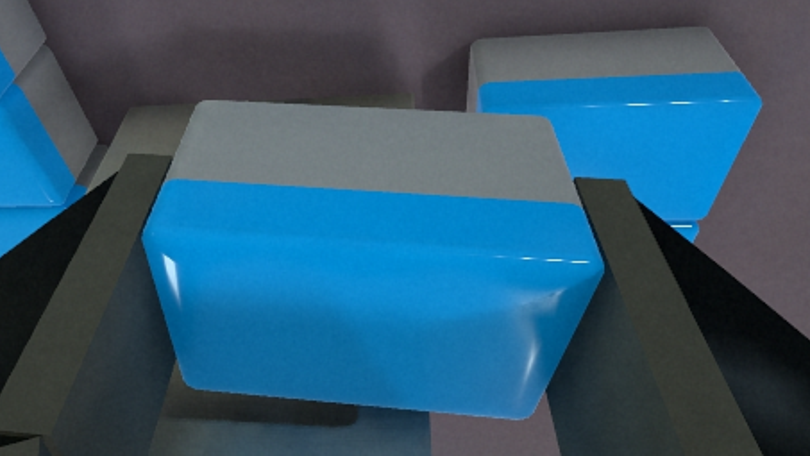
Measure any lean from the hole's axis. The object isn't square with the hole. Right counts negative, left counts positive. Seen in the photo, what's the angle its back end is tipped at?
-8.1°

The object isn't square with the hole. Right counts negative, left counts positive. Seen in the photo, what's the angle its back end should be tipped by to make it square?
8.1°

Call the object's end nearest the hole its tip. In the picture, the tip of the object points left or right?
left

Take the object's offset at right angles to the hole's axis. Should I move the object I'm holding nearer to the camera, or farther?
I should move it farther.

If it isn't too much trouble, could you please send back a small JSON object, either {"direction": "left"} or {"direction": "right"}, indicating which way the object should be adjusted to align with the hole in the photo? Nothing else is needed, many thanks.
{"direction": "left"}
